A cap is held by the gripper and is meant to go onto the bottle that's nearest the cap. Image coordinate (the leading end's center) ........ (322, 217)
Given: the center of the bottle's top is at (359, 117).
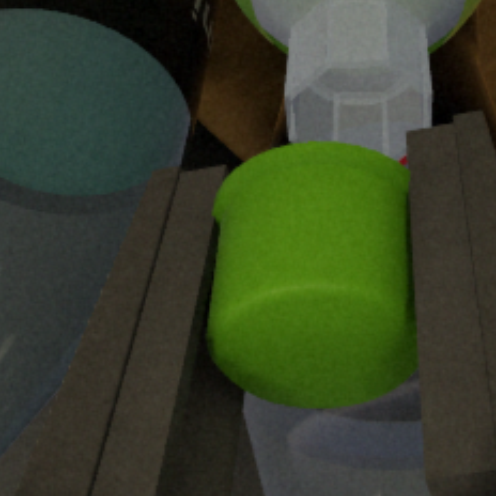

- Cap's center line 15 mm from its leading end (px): (320, 303)
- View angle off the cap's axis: 51 degrees
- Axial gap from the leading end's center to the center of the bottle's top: 22.0 mm
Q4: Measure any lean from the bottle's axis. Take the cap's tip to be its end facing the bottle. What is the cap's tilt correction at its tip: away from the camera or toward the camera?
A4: The tip needs 2° away from the camera.
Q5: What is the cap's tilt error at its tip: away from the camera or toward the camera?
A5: The tip is off by 2° toward the camera.
